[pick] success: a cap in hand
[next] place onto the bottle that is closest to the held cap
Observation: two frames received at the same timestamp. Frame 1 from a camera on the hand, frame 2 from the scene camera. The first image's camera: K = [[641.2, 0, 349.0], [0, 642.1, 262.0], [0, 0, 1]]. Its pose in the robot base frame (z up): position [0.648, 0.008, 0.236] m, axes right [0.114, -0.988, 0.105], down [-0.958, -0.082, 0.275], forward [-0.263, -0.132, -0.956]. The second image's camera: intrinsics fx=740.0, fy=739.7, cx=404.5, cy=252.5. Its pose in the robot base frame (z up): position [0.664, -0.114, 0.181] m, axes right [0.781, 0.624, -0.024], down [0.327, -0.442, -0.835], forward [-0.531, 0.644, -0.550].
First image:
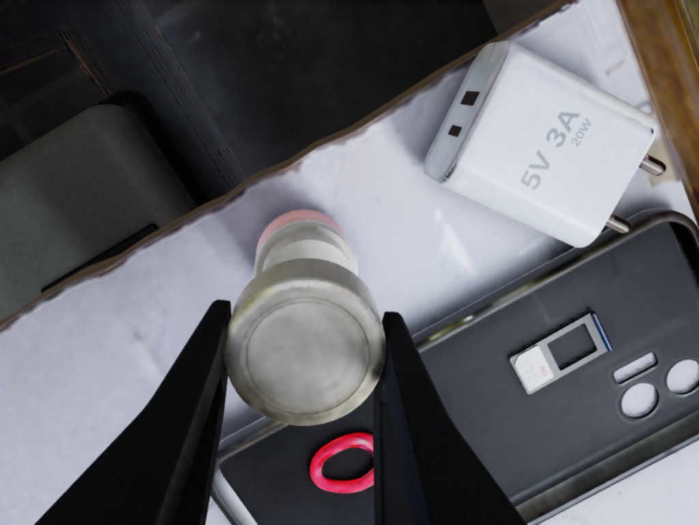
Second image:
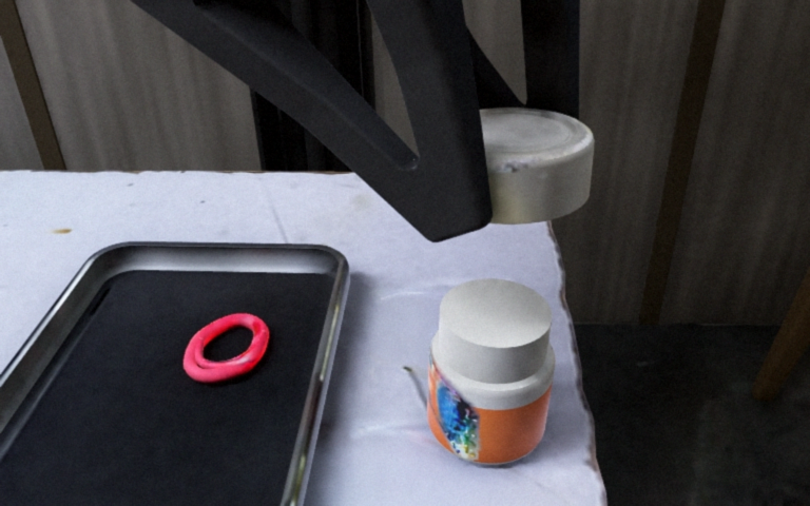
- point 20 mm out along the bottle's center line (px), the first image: (313, 315)
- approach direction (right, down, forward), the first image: [-0.10, -0.27, 0.96]
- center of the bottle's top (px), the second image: (495, 311)
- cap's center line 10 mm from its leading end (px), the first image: (304, 352)
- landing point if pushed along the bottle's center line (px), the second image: (499, 306)
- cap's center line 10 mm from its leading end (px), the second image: (506, 143)
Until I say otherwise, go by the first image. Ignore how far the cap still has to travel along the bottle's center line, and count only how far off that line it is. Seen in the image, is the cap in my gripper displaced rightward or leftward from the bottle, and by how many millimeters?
Leftward, 1.9 mm
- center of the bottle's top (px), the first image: (309, 287)
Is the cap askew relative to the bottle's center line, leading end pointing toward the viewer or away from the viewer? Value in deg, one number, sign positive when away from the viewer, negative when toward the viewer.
-4
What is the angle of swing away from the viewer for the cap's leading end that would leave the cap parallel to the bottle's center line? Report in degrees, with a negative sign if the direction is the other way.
4
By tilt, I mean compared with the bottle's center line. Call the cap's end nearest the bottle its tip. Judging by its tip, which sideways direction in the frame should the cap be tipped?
Left
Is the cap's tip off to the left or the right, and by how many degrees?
The right, 4°
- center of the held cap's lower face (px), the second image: (506, 191)
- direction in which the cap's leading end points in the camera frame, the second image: [0.06, 0.88, 0.46]
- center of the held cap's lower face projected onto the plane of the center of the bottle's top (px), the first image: (301, 286)
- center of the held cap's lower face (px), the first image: (306, 329)
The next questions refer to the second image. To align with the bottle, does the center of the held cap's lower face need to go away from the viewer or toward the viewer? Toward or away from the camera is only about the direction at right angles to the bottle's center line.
toward
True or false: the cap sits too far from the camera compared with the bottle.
True
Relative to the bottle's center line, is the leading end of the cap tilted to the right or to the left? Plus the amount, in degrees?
right, 3 degrees
